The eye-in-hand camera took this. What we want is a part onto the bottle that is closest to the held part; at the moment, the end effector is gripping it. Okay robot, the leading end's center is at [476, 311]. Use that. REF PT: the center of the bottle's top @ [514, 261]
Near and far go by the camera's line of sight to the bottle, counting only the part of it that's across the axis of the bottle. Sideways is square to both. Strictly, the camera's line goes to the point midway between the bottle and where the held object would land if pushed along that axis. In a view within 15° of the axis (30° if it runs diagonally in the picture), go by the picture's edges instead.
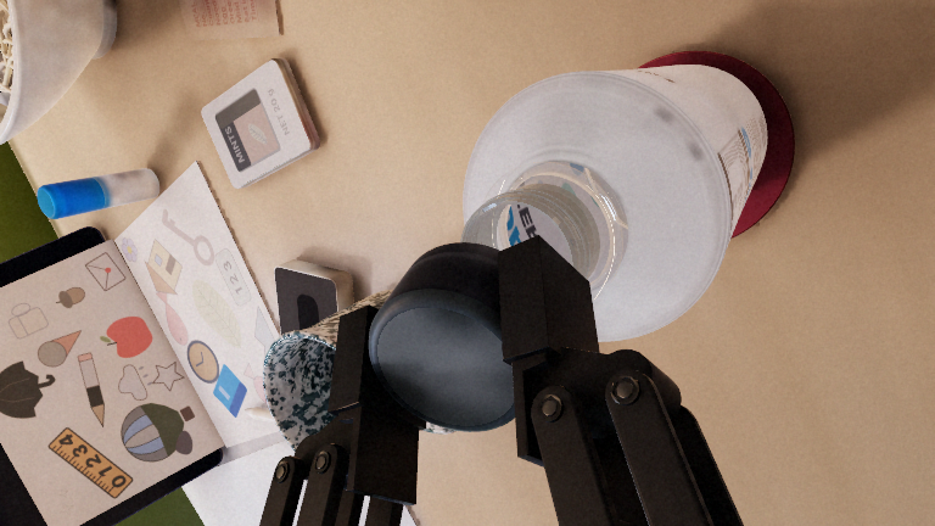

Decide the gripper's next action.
Swing the part's rear end 15.2° toward the top of the picture, pivoting on its leading end. Shift the part 3.5 mm toward the top of the picture and 10.6 mm toward the viewer. Then slide it straight on.

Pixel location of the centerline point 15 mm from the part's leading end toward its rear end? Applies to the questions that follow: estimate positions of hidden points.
[451, 360]

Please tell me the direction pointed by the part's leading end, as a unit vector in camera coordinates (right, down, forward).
[0.30, -0.49, 0.82]

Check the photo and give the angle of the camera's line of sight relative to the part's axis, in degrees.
38.9°

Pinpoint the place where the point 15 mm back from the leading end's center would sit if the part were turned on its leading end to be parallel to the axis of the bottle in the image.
[435, 343]

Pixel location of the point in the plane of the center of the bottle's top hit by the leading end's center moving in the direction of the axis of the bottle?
[488, 302]
